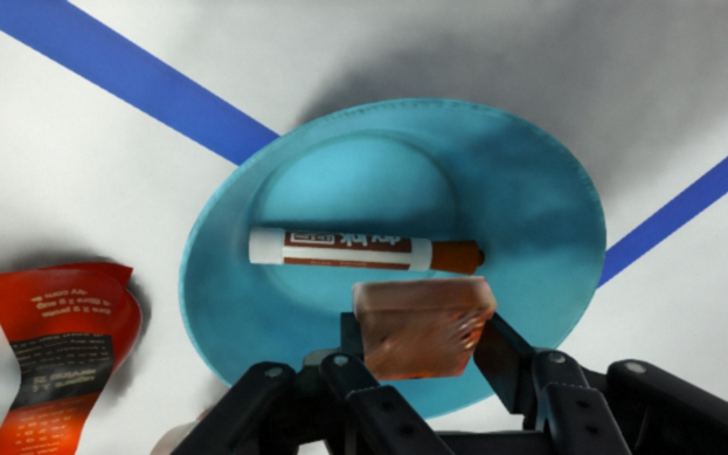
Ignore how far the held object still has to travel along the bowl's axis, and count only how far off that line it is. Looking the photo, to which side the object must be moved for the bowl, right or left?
Left
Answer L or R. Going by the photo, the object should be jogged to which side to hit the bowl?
L
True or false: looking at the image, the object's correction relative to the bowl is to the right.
False
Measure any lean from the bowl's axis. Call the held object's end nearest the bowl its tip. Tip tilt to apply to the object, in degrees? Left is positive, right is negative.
+2°
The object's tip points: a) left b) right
b
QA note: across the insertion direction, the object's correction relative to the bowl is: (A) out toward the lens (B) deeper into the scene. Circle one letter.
B
